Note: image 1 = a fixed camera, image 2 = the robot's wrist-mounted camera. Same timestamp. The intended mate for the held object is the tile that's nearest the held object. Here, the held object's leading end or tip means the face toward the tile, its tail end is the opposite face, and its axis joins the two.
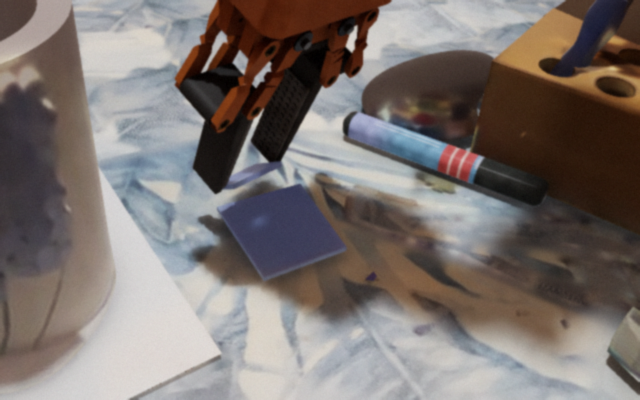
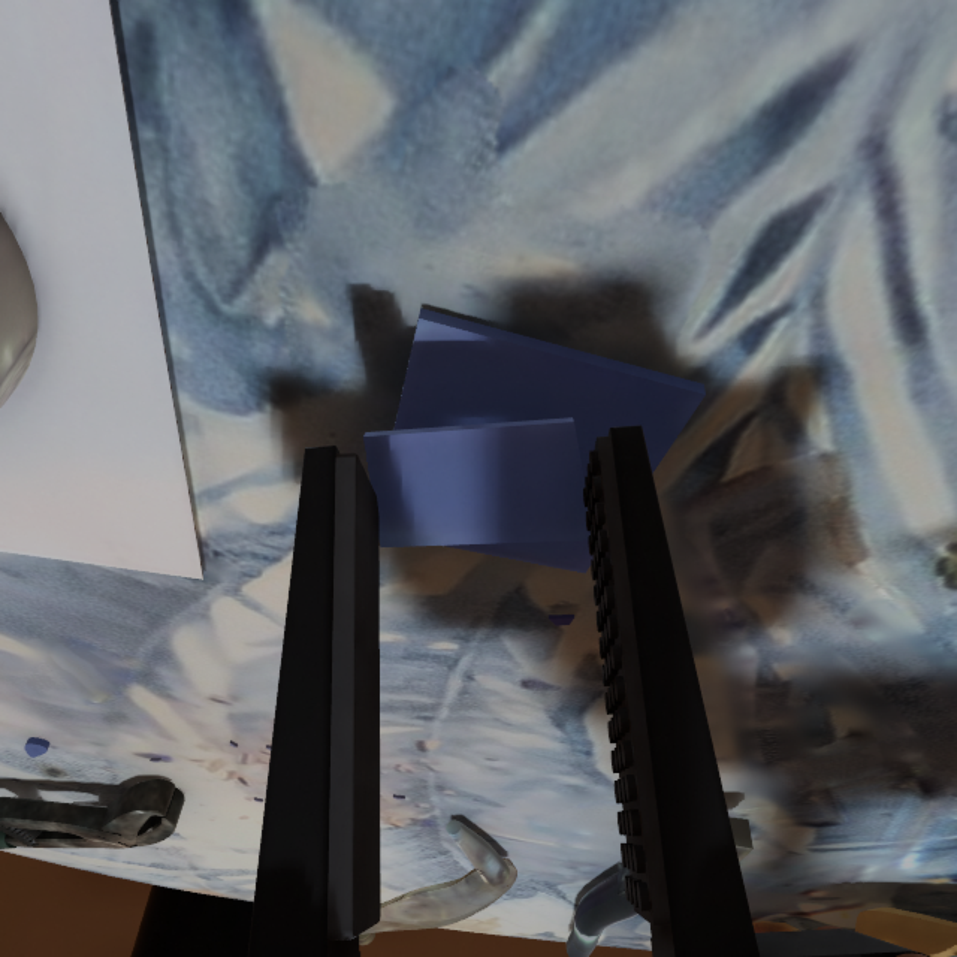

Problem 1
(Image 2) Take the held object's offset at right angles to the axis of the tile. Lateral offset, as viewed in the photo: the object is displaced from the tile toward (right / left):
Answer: Left
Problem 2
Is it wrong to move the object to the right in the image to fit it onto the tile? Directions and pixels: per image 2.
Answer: No
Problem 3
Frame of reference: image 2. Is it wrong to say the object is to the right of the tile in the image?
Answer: Yes
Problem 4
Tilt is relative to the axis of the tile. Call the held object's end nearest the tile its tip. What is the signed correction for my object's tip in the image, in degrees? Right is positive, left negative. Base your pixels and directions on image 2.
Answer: 1.9°
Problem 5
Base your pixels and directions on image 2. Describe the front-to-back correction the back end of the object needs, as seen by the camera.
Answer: Leaning away from the camera
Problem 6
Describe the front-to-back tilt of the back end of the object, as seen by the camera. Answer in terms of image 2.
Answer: Leaning toward the camera
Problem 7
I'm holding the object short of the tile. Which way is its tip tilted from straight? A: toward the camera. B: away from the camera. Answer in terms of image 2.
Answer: B
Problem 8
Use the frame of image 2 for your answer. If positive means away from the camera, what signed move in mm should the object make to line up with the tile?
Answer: +22.6 mm
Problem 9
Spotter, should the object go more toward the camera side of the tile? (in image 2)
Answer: No
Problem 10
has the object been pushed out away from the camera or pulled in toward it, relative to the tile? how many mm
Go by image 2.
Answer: pulled in toward the camera, 22.6 mm
